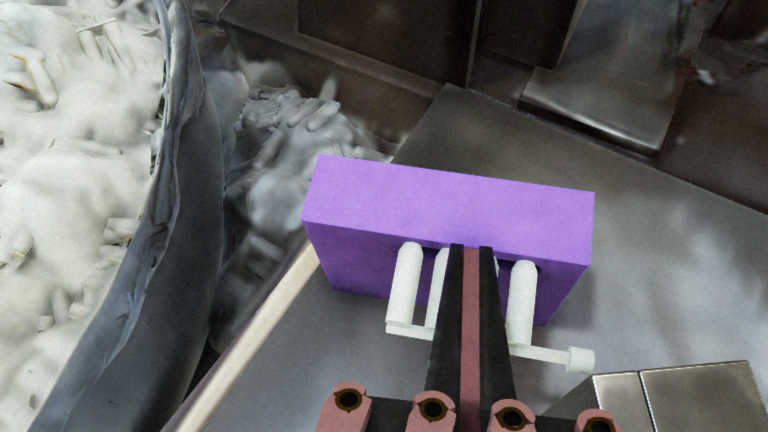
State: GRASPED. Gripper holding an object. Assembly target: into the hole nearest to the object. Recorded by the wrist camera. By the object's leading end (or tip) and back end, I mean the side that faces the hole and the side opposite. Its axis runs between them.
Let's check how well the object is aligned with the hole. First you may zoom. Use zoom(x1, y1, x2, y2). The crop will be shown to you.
zoom(290, 80, 590, 380)
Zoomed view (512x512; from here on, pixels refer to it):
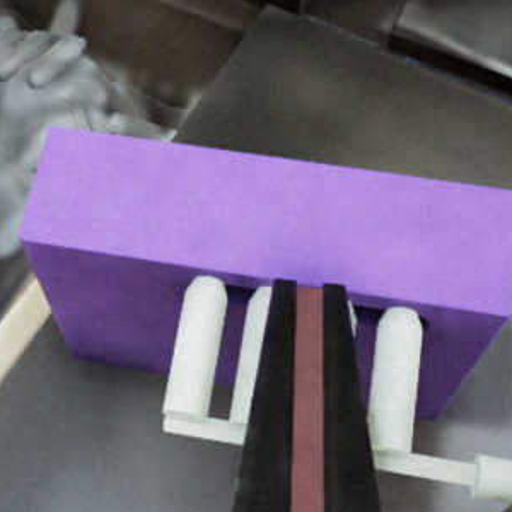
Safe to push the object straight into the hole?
No. Swing the object's back end 3° toward the camera, pivoting on its leading end. Shift the object 1.5 mm right and 6.6 mm away from the camera. Then push it straight in.
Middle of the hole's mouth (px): [310, 307]
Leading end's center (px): [304, 296]
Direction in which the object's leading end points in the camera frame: [0.19, -0.91, 0.36]
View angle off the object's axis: 71°
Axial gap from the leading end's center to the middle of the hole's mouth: 0.6 mm
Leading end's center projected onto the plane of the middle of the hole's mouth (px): [304, 294]
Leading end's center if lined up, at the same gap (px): [309, 309]
